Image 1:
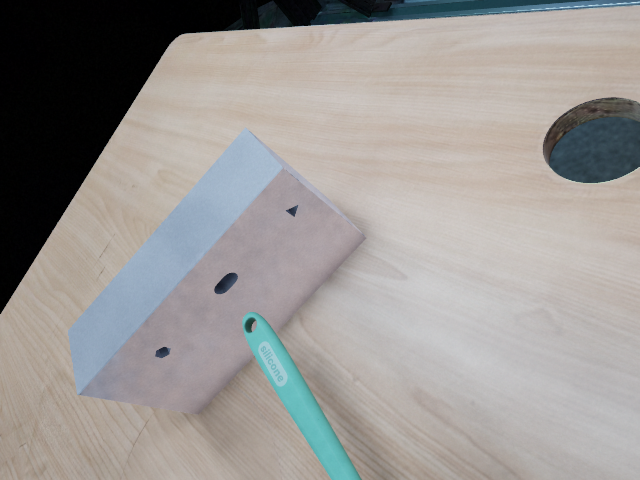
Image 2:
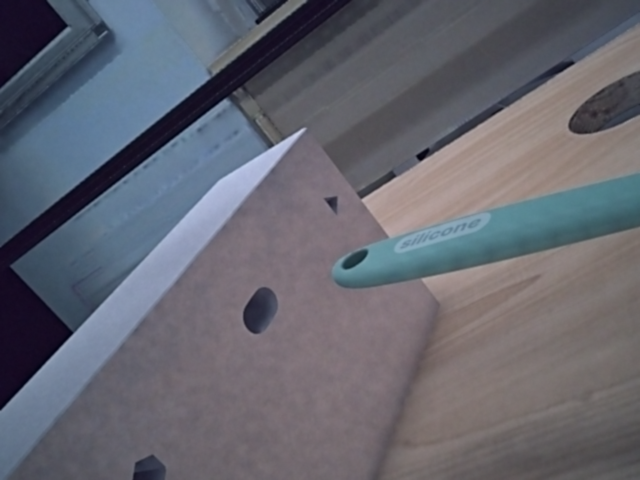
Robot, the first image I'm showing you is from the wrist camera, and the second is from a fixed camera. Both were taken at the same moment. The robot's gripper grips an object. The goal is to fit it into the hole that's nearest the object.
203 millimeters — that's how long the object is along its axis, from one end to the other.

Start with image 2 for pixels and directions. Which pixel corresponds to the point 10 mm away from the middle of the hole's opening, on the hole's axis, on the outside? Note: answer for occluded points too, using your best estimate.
(284, 301)
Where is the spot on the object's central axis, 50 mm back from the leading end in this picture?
(523, 227)
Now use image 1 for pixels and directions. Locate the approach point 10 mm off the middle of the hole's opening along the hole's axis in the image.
(232, 295)
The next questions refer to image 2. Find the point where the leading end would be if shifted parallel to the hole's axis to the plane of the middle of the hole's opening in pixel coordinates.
(263, 302)
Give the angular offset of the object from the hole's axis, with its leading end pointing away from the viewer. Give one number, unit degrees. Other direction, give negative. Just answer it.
-2
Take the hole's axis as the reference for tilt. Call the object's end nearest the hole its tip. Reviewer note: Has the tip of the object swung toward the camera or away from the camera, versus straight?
The tip has swung 2° toward the camera.
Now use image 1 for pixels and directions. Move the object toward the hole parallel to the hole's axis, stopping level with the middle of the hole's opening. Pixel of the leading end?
(228, 279)
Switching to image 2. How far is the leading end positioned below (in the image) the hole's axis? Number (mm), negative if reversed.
-2
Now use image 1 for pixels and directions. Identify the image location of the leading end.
(247, 314)
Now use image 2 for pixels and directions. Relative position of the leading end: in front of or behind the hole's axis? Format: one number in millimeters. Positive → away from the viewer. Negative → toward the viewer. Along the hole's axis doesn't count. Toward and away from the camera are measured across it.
2
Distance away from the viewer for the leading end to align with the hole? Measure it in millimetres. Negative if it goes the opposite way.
-2
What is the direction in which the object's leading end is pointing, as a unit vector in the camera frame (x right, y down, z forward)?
[-0.76, 0.22, 0.61]
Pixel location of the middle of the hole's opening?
(260, 310)
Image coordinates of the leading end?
(335, 273)
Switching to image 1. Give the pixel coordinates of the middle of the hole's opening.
(226, 283)
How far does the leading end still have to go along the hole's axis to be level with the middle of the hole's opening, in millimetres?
29 mm
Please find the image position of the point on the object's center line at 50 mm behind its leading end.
(296, 395)
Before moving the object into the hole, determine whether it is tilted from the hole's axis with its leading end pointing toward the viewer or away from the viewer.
Toward
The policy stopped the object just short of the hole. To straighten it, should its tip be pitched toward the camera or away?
Its tip should be pitched away from the camera.
